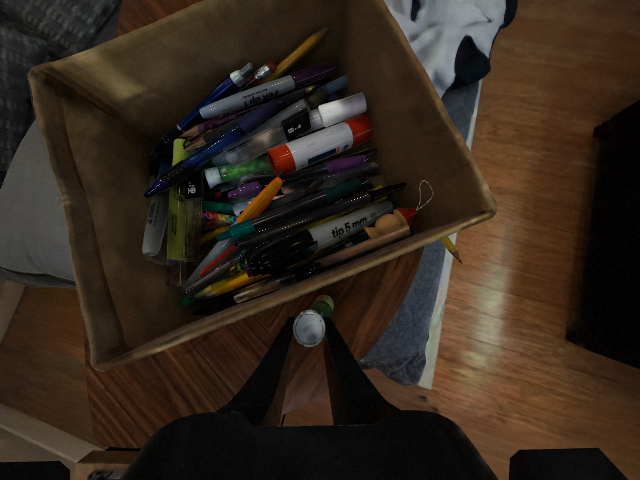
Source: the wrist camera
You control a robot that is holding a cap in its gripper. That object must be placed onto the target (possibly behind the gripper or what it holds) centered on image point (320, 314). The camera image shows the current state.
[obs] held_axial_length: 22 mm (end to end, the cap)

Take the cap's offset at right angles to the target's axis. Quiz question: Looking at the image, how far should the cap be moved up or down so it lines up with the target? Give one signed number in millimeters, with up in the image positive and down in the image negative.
+3 mm
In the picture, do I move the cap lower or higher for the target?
Move it higher in the picture.
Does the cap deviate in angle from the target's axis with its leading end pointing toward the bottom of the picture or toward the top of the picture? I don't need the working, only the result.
down
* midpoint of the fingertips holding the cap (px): [306, 322]
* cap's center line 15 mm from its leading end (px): [309, 327]
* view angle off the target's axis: 13.6 degrees
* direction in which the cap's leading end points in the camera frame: [-0.06, 0.25, 0.97]
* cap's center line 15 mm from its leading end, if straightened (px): [306, 331]
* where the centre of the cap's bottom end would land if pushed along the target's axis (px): [311, 318]
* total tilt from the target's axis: 10.2 degrees
